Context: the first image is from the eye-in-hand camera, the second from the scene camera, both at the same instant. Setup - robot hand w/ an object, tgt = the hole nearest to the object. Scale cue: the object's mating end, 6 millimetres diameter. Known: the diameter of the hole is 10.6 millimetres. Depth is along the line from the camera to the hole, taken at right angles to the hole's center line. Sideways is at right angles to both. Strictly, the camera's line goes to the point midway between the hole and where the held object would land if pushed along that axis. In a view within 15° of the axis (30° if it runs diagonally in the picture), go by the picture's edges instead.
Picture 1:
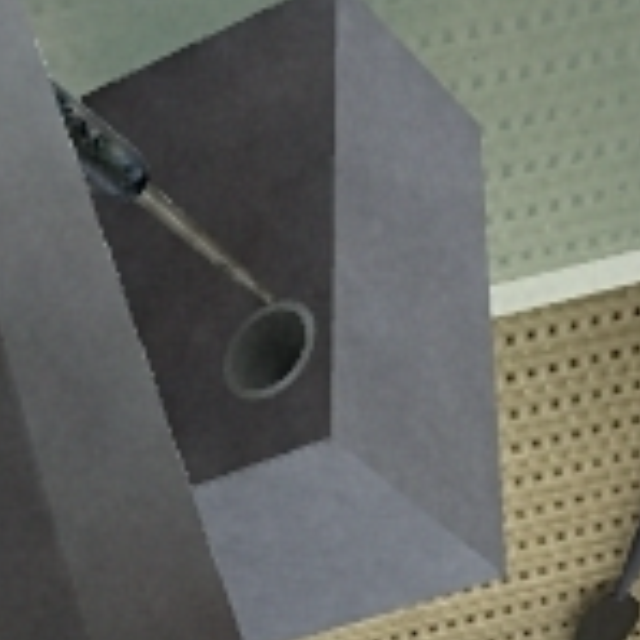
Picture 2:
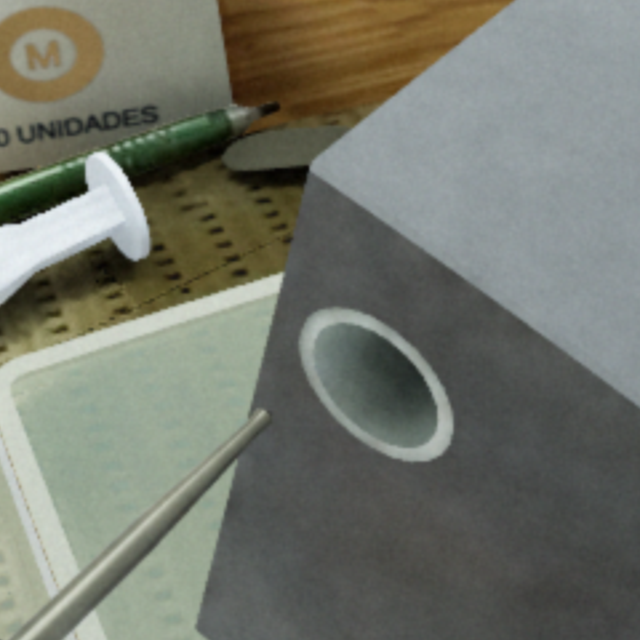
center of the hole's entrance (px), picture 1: (268, 349)
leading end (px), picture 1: (272, 300)
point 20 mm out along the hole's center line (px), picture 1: (161, 261)
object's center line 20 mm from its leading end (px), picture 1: (161, 207)
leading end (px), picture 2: (270, 411)
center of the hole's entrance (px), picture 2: (374, 386)
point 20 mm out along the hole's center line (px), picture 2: (179, 581)
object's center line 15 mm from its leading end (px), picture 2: (120, 557)
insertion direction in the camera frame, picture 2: [0.65, -0.61, 0.45]
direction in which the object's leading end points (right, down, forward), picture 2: [0.65, -0.62, 0.44]
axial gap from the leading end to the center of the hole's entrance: 5.6 mm
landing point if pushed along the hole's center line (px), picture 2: (319, 363)
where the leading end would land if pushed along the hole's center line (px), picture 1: (300, 324)
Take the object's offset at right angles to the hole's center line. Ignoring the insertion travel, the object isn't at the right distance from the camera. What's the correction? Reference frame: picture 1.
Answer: Move it farther from the camera.
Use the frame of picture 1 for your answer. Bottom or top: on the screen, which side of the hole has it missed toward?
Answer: top
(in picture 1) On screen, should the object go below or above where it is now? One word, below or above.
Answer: below
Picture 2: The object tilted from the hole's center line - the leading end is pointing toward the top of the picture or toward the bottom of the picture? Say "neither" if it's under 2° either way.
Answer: neither
